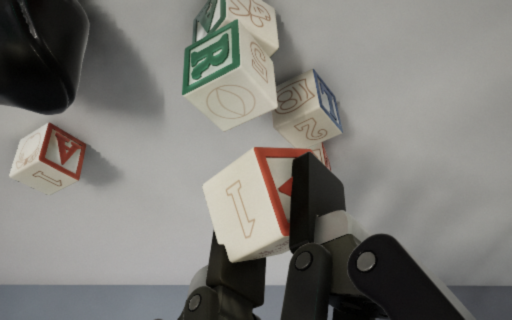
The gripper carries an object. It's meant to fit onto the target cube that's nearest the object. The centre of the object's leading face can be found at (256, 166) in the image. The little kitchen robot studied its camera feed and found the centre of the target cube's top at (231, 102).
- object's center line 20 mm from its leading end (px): (273, 218)
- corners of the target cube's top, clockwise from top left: (180, 95), (239, 65), (279, 108), (223, 133)
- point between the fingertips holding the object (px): (278, 190)
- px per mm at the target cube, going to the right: 2.3
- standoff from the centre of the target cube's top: 40 mm
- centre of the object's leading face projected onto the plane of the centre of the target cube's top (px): (251, 86)
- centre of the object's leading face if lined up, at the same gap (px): (233, 180)
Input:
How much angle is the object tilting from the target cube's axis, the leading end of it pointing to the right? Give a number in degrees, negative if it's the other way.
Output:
-14.7
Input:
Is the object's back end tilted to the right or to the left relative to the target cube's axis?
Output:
right
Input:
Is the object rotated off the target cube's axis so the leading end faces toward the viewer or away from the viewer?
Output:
toward
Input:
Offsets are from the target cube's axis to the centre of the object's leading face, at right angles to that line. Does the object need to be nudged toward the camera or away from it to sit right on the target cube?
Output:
Away from it
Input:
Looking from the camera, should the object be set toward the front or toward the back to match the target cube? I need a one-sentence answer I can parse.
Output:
It should be set toward the back.
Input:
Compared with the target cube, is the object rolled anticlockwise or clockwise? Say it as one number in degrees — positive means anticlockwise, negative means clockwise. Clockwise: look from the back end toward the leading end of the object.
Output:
19.9
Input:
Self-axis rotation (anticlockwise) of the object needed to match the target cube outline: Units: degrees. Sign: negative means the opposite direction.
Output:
-19.9
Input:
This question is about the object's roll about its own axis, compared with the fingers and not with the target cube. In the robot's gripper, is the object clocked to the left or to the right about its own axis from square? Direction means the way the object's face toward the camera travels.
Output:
left
